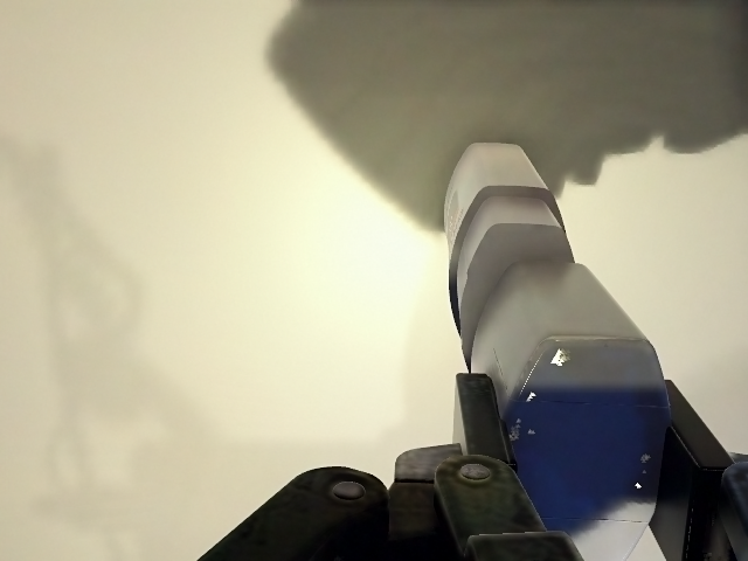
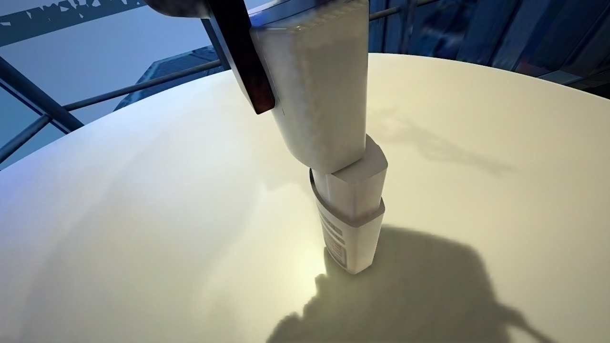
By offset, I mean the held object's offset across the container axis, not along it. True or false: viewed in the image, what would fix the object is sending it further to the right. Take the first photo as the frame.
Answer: False

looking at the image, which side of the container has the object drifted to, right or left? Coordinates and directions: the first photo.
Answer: right

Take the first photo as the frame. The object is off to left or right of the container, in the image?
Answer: Right

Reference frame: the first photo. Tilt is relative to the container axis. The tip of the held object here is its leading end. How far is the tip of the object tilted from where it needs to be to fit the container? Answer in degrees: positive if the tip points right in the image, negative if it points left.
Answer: -3°

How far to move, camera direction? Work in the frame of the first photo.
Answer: 11 mm toward the camera.

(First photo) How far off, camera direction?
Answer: 11 mm too far from the camera.
